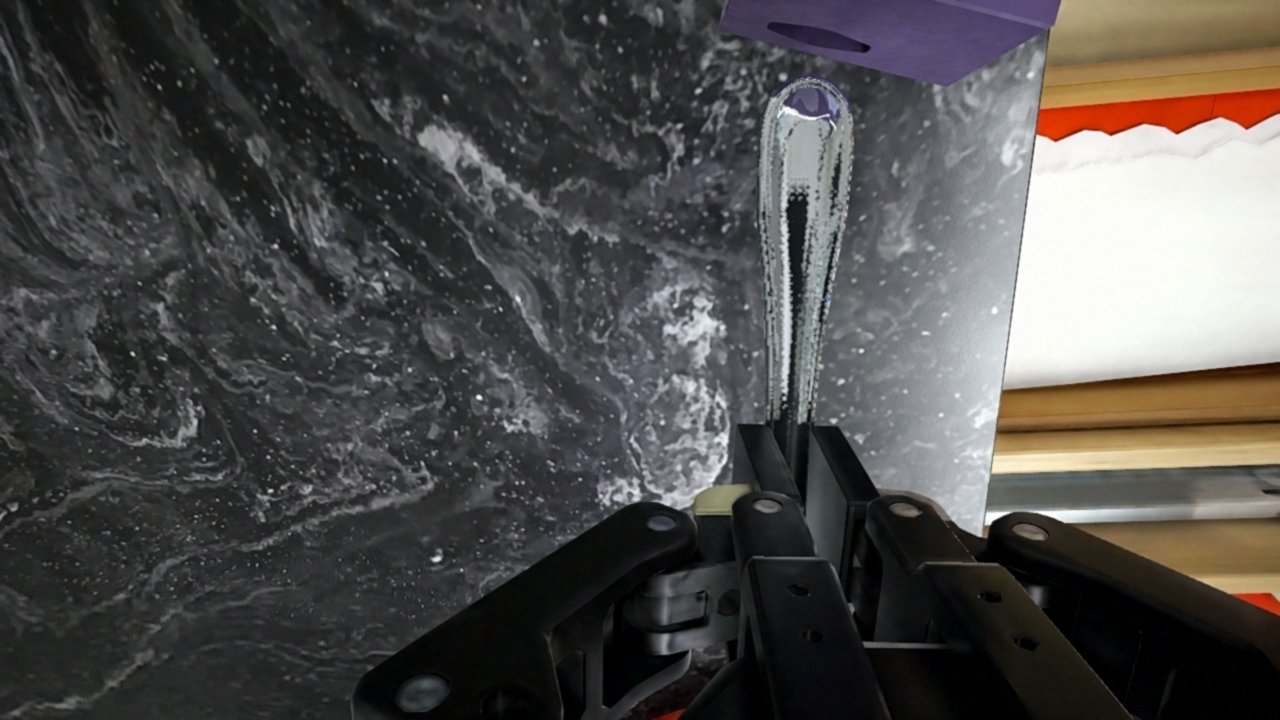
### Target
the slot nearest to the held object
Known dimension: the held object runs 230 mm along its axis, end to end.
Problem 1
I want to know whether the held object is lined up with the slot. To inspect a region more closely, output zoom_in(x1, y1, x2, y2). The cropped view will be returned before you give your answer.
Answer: zoom_in(560, 0, 1000, 440)
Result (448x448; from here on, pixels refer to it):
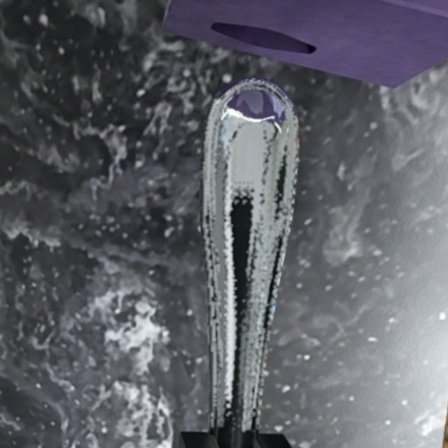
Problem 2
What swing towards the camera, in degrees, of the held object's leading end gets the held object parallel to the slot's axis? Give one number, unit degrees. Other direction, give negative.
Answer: -2.6
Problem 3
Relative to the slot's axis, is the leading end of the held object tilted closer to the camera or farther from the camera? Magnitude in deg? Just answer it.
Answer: Closer, 2.6°
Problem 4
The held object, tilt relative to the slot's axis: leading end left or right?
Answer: Left
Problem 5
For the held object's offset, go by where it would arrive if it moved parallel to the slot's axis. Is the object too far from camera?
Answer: No
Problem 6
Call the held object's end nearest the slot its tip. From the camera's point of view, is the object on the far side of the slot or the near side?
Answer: The near side
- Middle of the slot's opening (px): (263,38)
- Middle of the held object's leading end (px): (253,76)
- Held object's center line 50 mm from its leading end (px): (241,319)
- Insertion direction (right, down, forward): [0.23, -0.97, -0.11]
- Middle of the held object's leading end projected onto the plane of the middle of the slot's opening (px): (263,35)
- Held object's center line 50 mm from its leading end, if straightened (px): (194,313)
